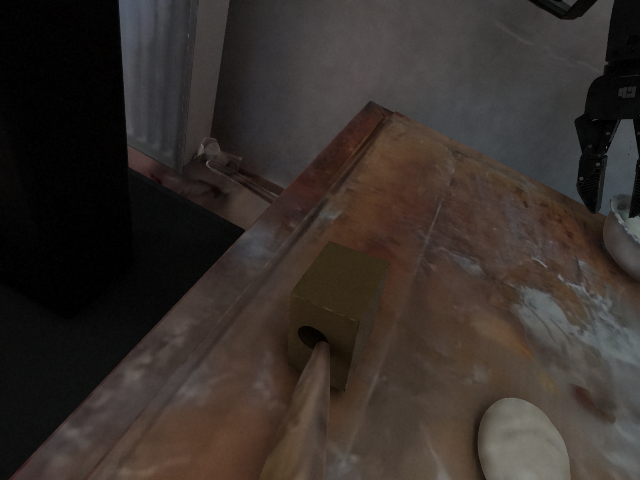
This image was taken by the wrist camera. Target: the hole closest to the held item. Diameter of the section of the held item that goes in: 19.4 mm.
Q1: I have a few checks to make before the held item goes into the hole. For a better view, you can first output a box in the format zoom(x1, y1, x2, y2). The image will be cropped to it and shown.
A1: zoom(230, 310, 370, 450)
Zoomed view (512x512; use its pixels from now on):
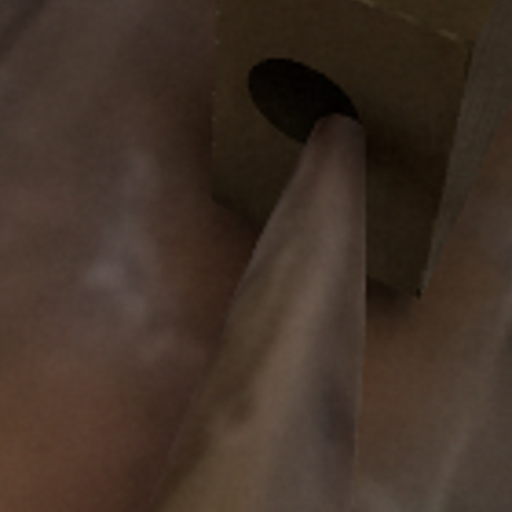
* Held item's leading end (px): (341,125)
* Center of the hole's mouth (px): (303,105)
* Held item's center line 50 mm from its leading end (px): (278,395)
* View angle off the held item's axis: 46 degrees
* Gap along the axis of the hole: 0.4 mm
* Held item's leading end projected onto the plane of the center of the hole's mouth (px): (342,123)

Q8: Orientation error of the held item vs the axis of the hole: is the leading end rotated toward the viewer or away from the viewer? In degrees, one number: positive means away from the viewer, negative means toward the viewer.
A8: +12

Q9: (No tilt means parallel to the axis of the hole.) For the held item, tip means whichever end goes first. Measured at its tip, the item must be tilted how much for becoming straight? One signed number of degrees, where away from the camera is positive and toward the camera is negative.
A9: -12°

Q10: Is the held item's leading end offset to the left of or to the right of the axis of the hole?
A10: Right

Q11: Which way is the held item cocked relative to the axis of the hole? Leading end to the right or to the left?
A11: Left

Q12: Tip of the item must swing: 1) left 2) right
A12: 2
